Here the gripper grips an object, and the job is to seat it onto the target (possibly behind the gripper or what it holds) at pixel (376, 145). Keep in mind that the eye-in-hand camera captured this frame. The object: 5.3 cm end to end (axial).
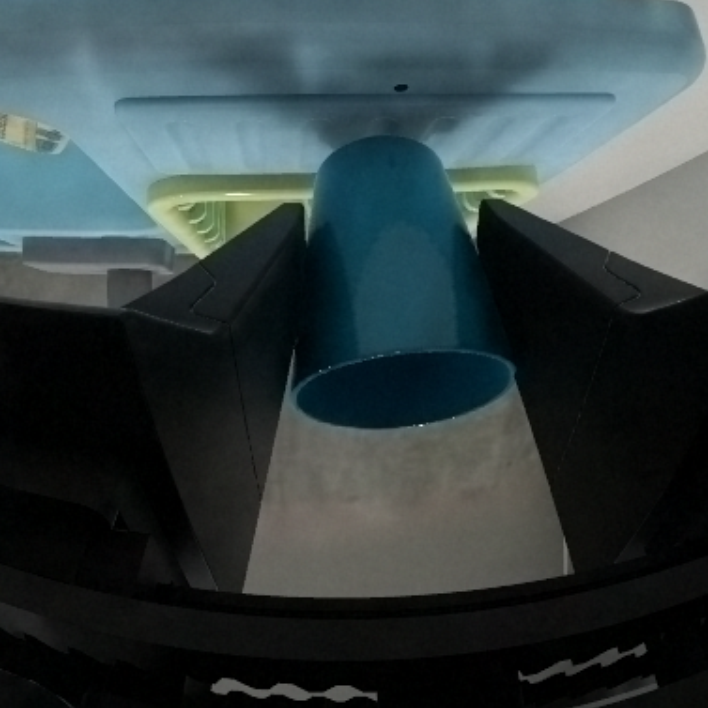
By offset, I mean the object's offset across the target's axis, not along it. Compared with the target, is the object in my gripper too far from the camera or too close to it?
It's too close to the camera.

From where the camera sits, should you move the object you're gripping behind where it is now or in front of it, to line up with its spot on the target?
Behind

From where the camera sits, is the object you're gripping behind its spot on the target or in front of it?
In front

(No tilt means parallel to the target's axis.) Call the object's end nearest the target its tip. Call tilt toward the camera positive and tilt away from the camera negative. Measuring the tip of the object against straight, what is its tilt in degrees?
-28.0°

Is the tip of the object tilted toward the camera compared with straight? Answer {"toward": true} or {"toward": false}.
{"toward": false}
